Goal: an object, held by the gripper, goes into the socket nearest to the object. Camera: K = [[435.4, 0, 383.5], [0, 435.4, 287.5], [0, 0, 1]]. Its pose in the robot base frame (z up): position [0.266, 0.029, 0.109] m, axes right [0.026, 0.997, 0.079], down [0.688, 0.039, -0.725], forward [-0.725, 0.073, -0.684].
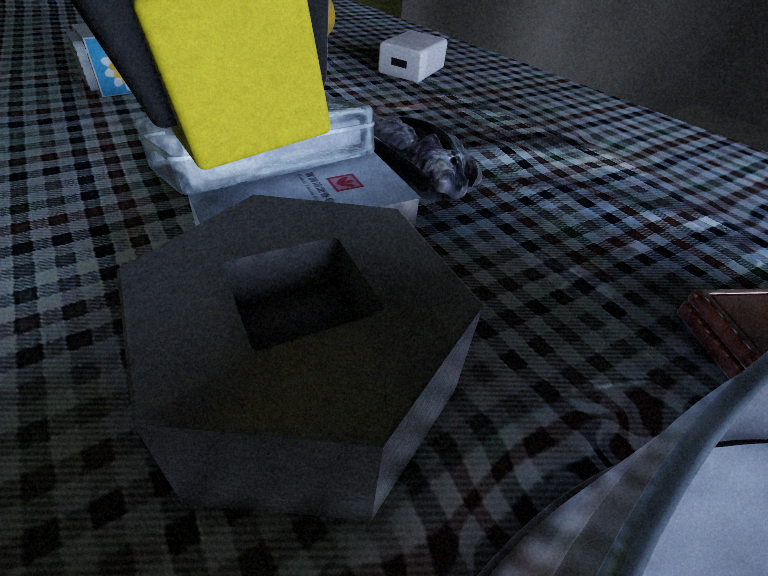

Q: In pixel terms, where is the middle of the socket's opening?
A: (300, 285)

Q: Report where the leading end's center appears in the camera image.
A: (250, 135)

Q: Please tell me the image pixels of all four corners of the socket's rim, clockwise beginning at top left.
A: (221, 262), (336, 236), (386, 310), (253, 352)

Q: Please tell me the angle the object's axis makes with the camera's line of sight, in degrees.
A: 73 degrees

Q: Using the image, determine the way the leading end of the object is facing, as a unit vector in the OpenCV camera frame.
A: [0.10, 0.77, 0.63]

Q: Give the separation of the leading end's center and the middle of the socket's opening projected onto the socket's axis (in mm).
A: 29.6 mm

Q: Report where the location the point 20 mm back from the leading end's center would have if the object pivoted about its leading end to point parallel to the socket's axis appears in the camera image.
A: (235, 29)

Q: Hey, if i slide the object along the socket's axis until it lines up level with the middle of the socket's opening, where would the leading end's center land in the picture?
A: (265, 244)

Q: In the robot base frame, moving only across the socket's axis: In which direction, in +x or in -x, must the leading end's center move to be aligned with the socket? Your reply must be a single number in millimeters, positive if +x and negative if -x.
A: +15.0

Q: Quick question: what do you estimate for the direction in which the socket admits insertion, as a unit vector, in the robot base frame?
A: [0.00, 0.00, -1.00]

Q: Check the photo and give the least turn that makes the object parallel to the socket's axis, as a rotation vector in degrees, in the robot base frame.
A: [-10, 4, 0]

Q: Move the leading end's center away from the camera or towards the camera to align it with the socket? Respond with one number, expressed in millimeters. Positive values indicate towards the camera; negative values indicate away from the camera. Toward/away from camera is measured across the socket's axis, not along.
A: +17.0

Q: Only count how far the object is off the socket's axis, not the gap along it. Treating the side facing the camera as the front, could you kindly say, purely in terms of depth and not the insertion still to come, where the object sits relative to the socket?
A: Behind it

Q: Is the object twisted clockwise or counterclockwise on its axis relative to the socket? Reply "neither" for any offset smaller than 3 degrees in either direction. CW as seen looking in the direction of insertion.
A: counterclockwise

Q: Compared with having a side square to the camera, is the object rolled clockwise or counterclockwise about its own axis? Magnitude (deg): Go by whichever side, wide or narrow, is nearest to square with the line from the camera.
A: counterclockwise, 12 degrees

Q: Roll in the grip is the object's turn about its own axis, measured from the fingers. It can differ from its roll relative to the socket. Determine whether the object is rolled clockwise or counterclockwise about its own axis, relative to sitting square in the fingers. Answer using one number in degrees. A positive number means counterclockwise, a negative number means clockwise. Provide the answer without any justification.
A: 0

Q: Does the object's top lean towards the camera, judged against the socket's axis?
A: no

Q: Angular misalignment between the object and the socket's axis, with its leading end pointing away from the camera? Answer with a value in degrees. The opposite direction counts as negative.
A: -7

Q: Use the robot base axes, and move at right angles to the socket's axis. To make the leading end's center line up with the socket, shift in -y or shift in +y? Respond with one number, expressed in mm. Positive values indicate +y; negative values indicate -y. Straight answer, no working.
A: +10.9
